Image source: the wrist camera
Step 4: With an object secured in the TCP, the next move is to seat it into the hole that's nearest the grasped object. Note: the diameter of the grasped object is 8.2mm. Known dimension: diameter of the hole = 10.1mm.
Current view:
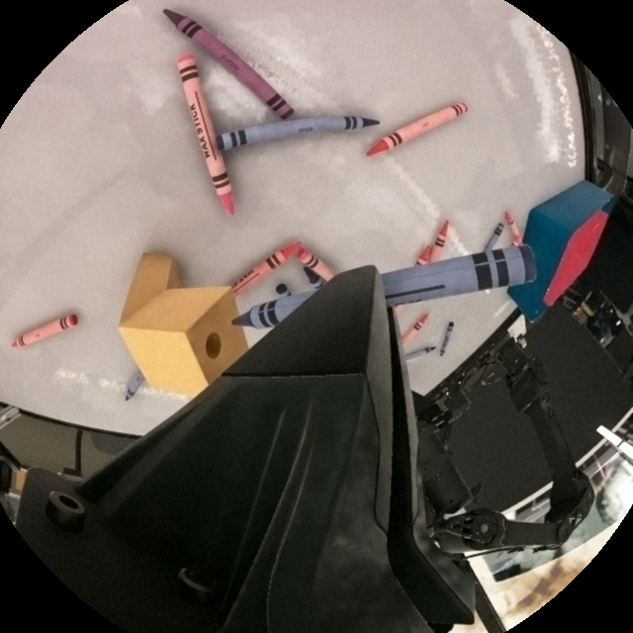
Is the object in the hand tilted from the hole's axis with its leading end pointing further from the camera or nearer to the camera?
further

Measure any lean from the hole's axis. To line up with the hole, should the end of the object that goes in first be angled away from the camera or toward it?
toward
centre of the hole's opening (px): (213, 345)
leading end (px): (233, 322)
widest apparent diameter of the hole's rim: 27 px
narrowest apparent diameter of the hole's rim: 15 px
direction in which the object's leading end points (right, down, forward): [-0.82, 0.15, 0.55]
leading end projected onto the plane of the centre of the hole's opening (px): (217, 322)
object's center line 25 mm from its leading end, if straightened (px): (297, 324)
